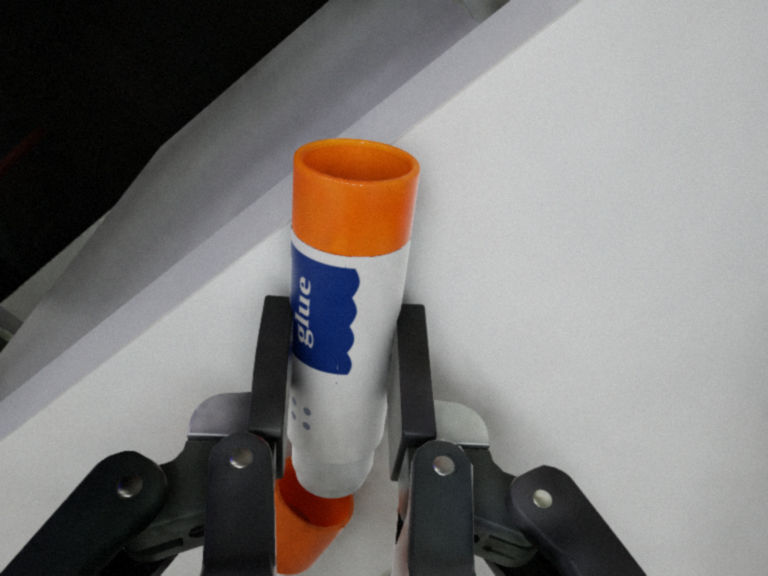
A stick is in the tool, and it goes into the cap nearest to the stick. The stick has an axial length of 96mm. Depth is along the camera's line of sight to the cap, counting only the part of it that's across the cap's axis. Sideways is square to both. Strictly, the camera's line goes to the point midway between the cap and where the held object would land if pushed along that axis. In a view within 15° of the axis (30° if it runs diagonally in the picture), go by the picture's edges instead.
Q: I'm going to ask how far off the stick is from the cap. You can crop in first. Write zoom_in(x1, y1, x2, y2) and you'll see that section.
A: zoom_in(210, 206, 580, 576)
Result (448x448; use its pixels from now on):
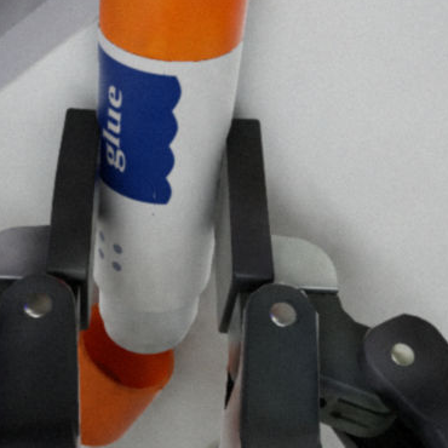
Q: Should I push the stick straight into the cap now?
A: Not yet. Swing the stick's back end 22° right and 12° away from the camera, pivoting on its leading end. Then guide it straight in.
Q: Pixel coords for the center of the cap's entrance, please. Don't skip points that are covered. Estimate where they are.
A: x=127, y=344
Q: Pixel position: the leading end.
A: x=147, y=318
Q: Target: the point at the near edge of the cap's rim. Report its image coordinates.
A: x=104, y=374
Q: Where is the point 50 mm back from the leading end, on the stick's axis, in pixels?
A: x=161, y=152
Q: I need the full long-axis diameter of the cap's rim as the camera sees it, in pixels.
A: 98 px
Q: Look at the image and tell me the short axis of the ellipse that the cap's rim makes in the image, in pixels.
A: 71 px
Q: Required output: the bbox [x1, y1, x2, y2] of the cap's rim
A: [82, 304, 170, 388]
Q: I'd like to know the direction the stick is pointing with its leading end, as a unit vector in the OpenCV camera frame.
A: [-0.10, 0.84, 0.53]
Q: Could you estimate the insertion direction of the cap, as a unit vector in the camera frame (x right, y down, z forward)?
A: [-0.51, 0.75, 0.43]
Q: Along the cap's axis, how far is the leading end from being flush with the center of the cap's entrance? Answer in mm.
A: 11 mm
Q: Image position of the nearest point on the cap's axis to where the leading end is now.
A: x=147, y=318
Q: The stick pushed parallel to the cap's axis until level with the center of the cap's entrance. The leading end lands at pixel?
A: x=127, y=344
